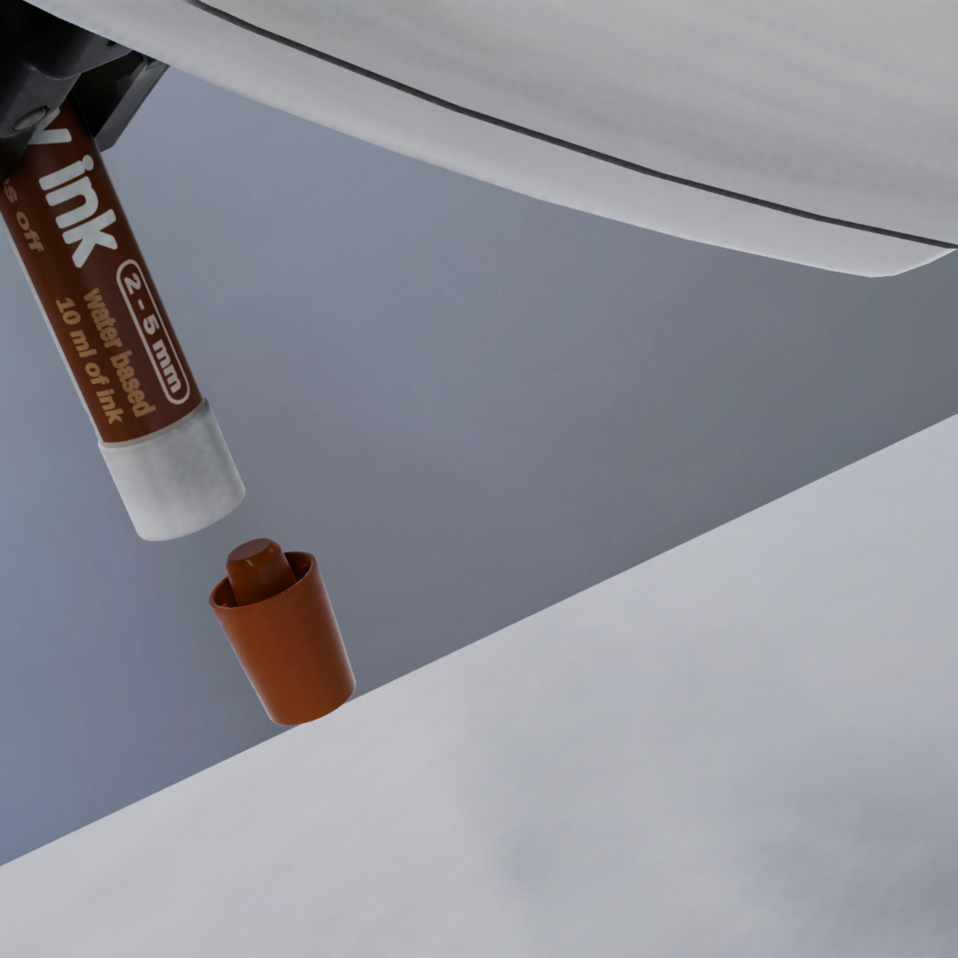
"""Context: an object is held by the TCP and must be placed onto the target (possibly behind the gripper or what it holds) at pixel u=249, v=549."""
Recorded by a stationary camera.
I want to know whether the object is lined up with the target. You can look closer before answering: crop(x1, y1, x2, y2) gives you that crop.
crop(30, 330, 380, 680)
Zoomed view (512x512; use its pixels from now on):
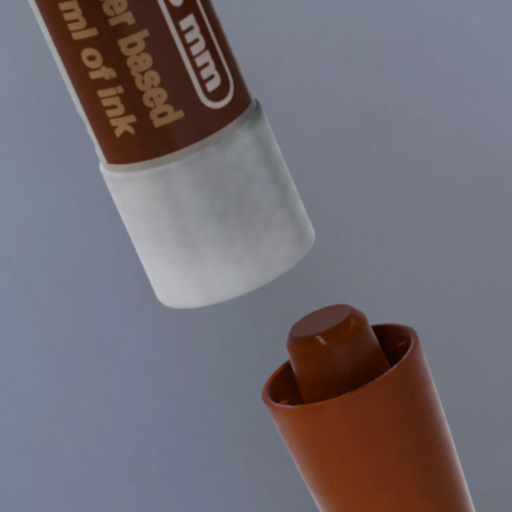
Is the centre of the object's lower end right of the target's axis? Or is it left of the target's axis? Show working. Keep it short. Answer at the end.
Lower end at (237, 266), target at (320, 320)
Gap along the axis ≈ 8.4 mm
Pushed straight on, it lands at (266, 334)
Its miss has a component of 55.4 px left
Scale that way ≈ 9.4 px/mm
Offset = 55.4 / 9.4 = 5.9 mm
Final answer: Left
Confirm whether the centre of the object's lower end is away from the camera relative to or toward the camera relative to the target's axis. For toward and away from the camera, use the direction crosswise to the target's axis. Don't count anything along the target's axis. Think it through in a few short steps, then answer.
Lower end at (237, 266), target at (320, 320)
Gap along the axis ≈ 8.4 mm
Pushed straight on, it lands at (266, 334)
Its miss has a component of 8.2 px away from the camera
Scale that way ≈ 3.27 px/mm
Offset = 8.2 / 3.27 = 2.5 mm
Final answer: Away
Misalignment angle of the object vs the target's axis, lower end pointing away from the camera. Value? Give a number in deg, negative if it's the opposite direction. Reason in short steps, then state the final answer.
Lower end at (237, 266)
20 mm back along its center line: (165, 100)
If it were straight, that would be at (164, 99)
The difference has a component of 0.7 px toward the camera
At about 2.59 px/mm, that's 0.7 / 2.59 = 0.3 mm
Its rear end leans asin(0.3 / 20) = 1° that way, so its lower end points away from the camera
Final answer: 1
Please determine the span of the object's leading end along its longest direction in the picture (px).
170 px
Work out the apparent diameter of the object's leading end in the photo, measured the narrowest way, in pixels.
57 px
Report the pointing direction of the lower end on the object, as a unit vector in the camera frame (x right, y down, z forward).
[0.32, 0.87, 0.37]
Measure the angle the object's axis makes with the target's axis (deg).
1 deg
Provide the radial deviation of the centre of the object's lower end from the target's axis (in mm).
6.4 mm
